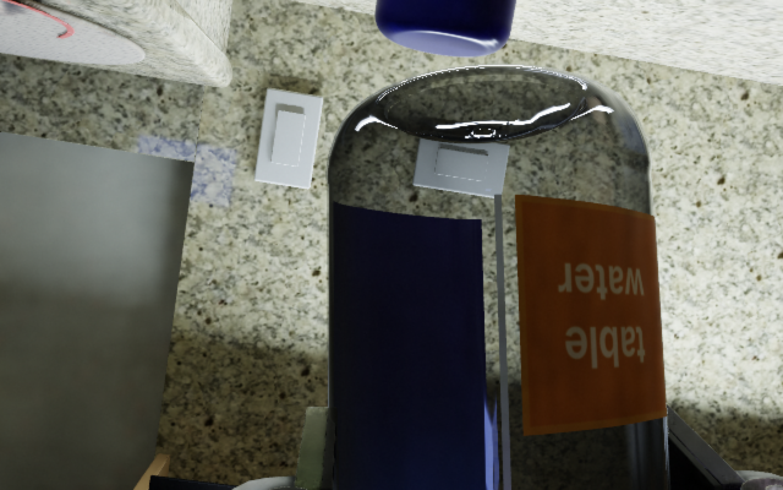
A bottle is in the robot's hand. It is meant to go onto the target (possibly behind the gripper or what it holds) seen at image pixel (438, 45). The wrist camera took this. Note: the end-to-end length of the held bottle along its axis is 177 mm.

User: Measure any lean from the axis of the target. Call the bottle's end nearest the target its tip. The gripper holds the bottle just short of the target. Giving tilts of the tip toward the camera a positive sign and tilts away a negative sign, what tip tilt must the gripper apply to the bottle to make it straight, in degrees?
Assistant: +10.8°
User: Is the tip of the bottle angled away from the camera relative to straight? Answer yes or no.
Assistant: yes
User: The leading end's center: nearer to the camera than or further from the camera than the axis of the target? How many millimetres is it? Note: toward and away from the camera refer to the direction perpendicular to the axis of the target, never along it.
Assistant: Nearer, 1 mm
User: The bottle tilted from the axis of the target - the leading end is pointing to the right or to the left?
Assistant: Left
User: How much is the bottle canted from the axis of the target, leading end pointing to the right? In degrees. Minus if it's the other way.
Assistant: -10.1
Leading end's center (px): [483, 105]
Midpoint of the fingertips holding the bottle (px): [479, 435]
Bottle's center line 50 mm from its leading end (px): [489, 331]
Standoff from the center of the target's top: 12 mm
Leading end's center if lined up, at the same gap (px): [430, 98]
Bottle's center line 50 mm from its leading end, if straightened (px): [447, 325]
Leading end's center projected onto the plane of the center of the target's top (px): [491, 52]
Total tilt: 14.8°
